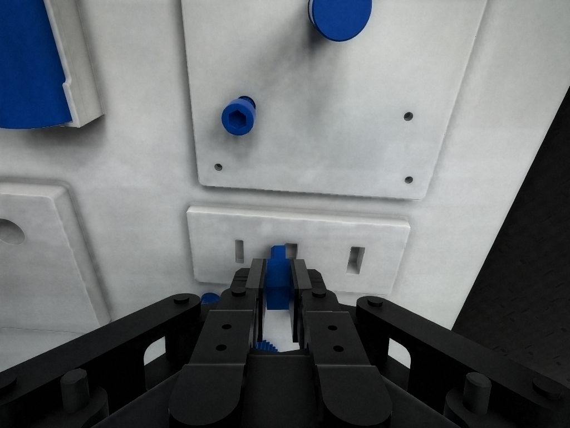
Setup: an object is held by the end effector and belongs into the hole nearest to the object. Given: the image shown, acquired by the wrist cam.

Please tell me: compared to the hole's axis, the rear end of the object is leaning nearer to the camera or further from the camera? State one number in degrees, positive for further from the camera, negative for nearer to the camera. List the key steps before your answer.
Leading end at (278, 255)
20 mm back along its center line: (278, 286)
If it were straight, that would be at (275, 281)
The difference has a component of 6.2 px further from the camera
At about 1.48 px/mm, that's 6.2 / 1.48 = 4.2 mm
Its rear end leans asin(4.2 / 20) = 12° that way, so its leading end points nearer to the camera
Final answer: +12
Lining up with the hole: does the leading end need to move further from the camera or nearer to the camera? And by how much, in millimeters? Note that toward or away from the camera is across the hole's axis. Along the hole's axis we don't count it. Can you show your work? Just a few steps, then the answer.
Leading end at (278, 255), hole at (288, 256)
Gap along the axis ≈ 3.0 mm
Pushed straight in, it lands at (278, 251)
Its miss has a component of 4.2 px nearer to the camera
Scale that way ≈ 1.41 px/mm
Offset = 4.2 / 1.41 = 3.0 mm
Final answer: 3.0 mm further
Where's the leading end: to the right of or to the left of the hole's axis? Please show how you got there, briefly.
Leading end at (278, 255), hole at (288, 256)
Gap along the axis ≈ 3.0 mm
Pushed straight in, it lands at (278, 251)
Its miss has a component of 9.7 px to the left
Scale that way ≈ 1.81 px/mm
Offset = 9.7 / 1.81 = 5.4 mm
Final answer: left
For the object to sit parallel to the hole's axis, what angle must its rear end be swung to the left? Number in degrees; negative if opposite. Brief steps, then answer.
Leading end at (278, 255)
20 mm back along its center line: (278, 286)
If it were straight, that would be at (275, 281)
The difference has a component of 2.7 px to the right
At about 2.02 px/mm, that's 2.7 / 2.02 = 1.3 mm
Its rear end leans asin(1.3 / 20) = 4° that way, so its leading end points to the left
Final answer: +4
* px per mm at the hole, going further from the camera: 1.4
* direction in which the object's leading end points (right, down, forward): [-0.01, -0.70, 0.71]
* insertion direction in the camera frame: [0.04, -0.53, 0.85]
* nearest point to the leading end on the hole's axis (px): (287, 260)
